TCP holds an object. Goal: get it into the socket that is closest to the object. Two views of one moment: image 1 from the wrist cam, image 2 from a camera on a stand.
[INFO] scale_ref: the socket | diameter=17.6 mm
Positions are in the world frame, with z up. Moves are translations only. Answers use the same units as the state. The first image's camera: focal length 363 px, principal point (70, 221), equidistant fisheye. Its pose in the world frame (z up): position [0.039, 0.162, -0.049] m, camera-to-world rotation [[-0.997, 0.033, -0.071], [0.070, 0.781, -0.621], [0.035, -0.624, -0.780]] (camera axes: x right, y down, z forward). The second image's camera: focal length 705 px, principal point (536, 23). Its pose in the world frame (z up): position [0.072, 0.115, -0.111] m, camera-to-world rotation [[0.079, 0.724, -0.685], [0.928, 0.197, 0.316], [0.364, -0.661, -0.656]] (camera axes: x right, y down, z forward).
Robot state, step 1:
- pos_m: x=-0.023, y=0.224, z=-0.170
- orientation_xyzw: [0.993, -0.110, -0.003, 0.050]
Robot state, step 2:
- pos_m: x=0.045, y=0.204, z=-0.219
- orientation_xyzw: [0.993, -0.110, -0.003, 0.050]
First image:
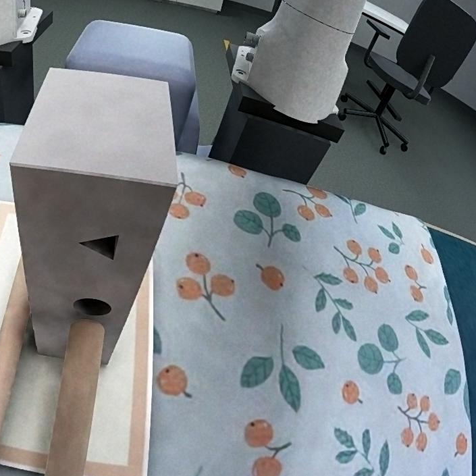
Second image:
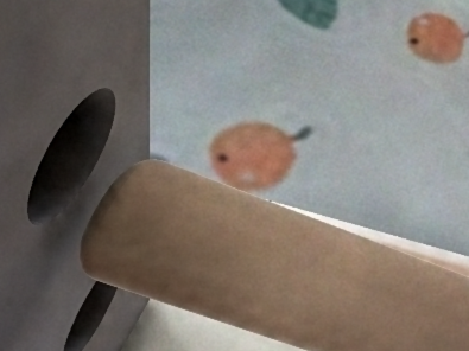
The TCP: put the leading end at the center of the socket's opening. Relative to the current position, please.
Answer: x=-0.001, y=-0.002, z=0.010
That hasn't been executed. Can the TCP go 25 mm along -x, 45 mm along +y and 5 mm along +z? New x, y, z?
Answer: x=0.020, y=0.249, z=-0.214
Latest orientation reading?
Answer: [0.993, -0.110, -0.003, 0.050]
